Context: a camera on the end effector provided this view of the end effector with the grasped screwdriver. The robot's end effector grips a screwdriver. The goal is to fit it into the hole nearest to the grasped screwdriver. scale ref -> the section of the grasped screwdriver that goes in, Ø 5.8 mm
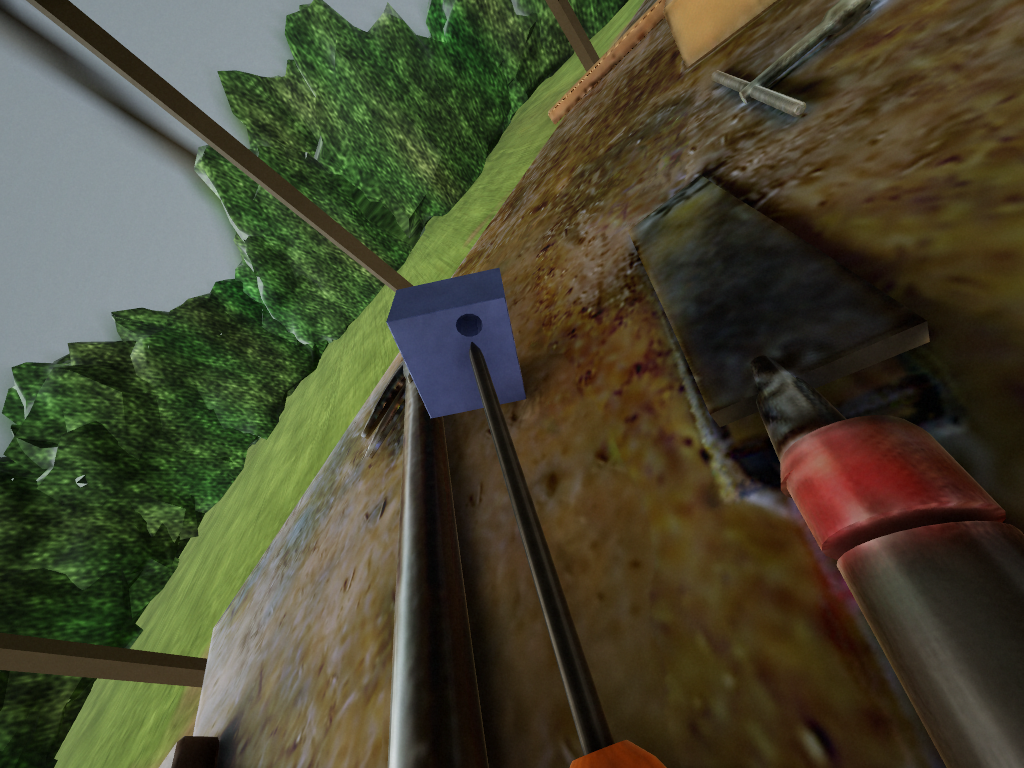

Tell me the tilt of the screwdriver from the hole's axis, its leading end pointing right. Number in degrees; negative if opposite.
-9

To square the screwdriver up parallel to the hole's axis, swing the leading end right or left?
Right

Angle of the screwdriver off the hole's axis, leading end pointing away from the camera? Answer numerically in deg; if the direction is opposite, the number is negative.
-1

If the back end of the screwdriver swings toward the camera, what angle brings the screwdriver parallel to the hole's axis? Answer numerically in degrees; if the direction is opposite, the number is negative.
1

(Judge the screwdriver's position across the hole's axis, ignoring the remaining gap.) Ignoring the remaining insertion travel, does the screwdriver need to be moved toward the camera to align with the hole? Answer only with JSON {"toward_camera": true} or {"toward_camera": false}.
{"toward_camera": true}

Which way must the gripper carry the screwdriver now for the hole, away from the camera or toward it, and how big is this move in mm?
Toward the camera, 2.9 mm.

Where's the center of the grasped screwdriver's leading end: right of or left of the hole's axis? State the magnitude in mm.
0.9 mm right

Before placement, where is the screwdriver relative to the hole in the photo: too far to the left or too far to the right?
It's too far to the right.
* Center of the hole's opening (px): [469, 325]
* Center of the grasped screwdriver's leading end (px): [472, 342]
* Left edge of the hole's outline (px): [455, 325]
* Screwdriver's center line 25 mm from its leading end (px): [483, 380]
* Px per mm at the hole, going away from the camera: 2.0
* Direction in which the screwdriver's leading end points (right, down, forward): [-0.25, -0.64, 0.73]
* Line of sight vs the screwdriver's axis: 35 deg
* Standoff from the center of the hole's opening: 9.2 mm
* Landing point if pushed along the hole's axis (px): [471, 331]
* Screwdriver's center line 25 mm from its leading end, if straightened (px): [473, 379]
